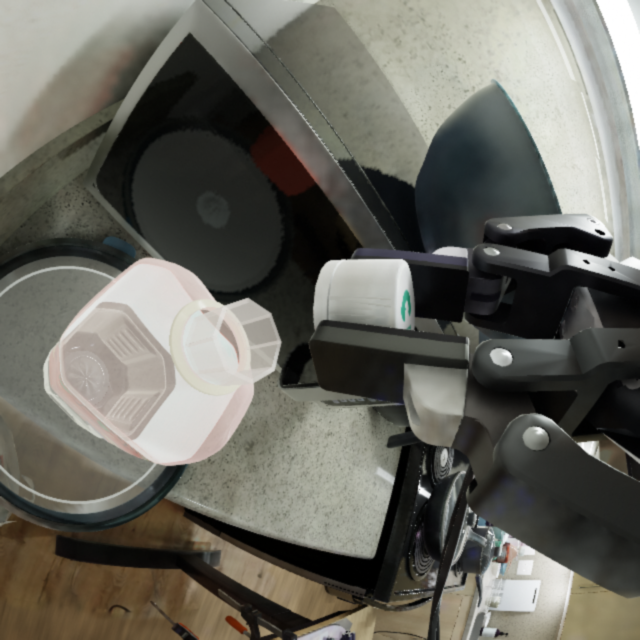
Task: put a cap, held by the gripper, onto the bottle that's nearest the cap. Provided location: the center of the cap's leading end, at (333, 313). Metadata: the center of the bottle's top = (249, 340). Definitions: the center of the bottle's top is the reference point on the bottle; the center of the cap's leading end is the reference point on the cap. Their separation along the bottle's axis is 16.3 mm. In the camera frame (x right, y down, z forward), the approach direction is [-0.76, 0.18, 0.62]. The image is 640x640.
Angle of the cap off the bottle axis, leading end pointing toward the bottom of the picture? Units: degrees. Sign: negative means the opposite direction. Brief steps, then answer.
Leading end at (333, 313)
20 mm back along its center line: (397, 313)
If it were straight, that would be at (391, 298)
The difference has a component of 15.7 px toward the bottom of the picture
At about 3.6 px/mm, that's 15.7 / 3.6 = 4.4 mm
Its rear end leans asin(4.4 / 20) = 13° that way, so its leading end points toward the top of the picture
Answer: -13

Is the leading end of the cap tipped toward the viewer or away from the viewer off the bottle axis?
toward

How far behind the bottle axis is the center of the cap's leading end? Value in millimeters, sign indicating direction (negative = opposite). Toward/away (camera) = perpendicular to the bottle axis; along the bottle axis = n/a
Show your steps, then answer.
Leading end at (333, 313), bottle at (249, 340)
Gap along the axis ≈ 16.3 mm
Pushed straight on, it lands at (295, 322)
Its miss has a component of 48.4 px away from the viewer
Scale that way ≈ 2.31 px/mm
Offset = 48.4 / 2.31 = 21.0 mm
Answer: 21.0
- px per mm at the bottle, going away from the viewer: 2.7
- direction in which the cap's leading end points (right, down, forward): [-0.89, -0.01, 0.45]
